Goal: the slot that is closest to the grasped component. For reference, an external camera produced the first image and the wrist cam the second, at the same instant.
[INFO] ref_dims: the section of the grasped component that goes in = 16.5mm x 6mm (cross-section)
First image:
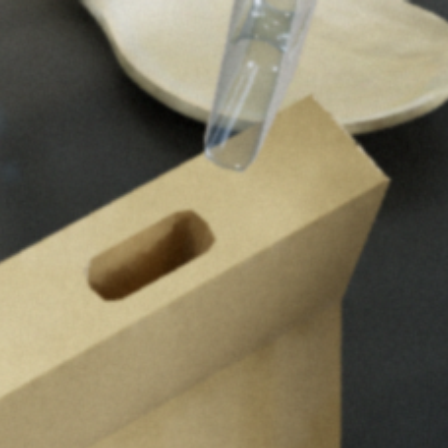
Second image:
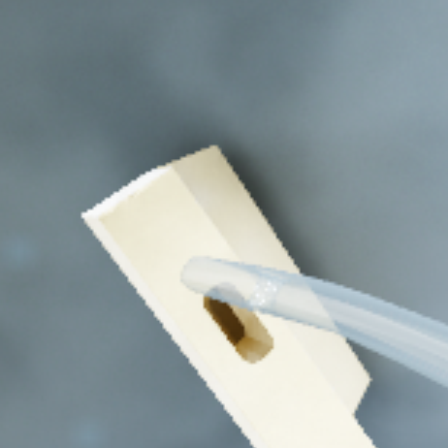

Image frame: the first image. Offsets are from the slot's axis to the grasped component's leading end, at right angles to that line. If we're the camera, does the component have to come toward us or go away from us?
toward us
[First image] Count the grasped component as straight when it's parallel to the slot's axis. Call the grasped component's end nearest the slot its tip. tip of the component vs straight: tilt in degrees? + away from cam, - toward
+8°
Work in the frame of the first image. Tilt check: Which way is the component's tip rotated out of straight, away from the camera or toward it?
The tip is rotated 8° away from the camera.
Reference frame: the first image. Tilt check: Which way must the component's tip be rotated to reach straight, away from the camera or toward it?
The tip must be rotated 8° toward the camera.
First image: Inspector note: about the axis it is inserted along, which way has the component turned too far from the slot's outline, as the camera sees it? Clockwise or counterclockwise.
counterclockwise
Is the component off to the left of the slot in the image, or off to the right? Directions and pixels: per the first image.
It's off to the right.
